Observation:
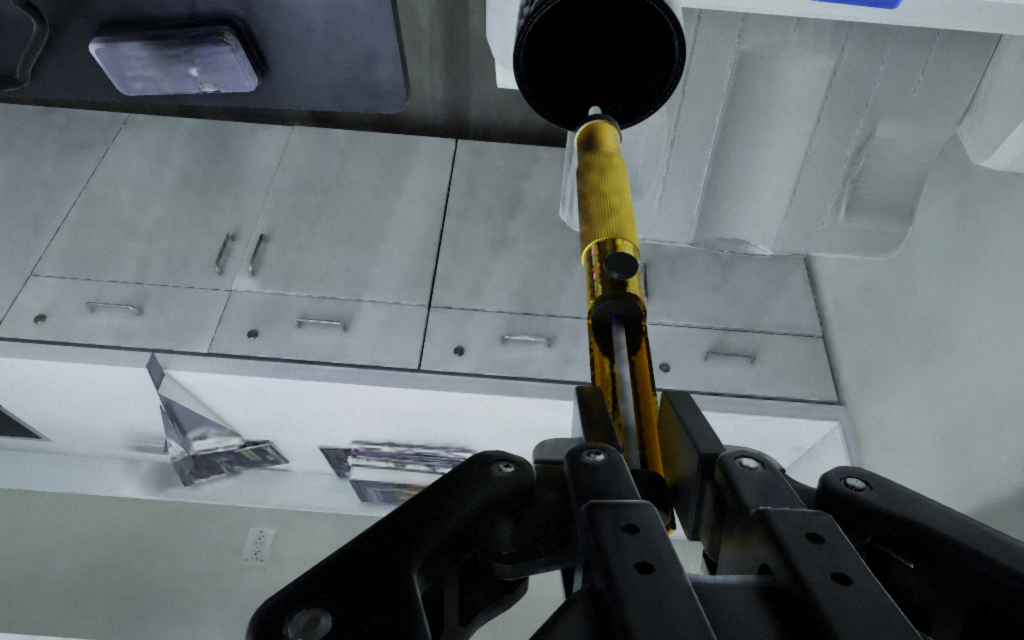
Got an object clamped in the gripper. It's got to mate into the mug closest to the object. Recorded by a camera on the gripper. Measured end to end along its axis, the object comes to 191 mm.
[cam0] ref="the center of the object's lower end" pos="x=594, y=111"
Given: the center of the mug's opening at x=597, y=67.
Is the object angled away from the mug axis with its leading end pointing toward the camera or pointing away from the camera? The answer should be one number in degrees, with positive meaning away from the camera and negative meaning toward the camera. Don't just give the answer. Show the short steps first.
If it were straight, the object would be seen about 38° from end-on
It's seen about 30° from end-on
Its rear end leans 38 - 30 = 8° toward the camera, so its leading end points away from the camera
=> 8

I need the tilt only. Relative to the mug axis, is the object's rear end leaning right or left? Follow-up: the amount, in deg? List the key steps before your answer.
Leading end at x=594, y=111
50 mm back along its center line: x=602, y=178
If it were straight, that would be at x=594, y=191
The difference has a component of 7.4 px right
At about 2.55 px/mm, that's 7.4 / 2.55 = 2.9 mm
Its rear end leans asin(2.9 / 50) = 3° that way, so its leading end points left
=> right, 3 deg

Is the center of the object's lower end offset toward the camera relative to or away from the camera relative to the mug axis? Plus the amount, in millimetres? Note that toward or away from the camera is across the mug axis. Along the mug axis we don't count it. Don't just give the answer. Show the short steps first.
Leading end at x=594, y=111, mug at x=597, y=67
Gap along the axis ≈ 53.1 mm
Pushed straight in, it lands at x=595, y=41
Its miss has a component of 26.0 px toward the camera
Scale that way ≈ 1.81 px/mm
Offset = 26.0 / 1.81 = 14.4 mm
=> toward, 14.4 mm

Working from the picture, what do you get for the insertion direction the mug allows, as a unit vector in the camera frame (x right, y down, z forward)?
[0.08, -0.83, 0.55]

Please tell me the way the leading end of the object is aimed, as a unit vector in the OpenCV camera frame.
[0.03, -0.75, 0.66]

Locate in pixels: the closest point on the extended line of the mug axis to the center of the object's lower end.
x=597, y=136
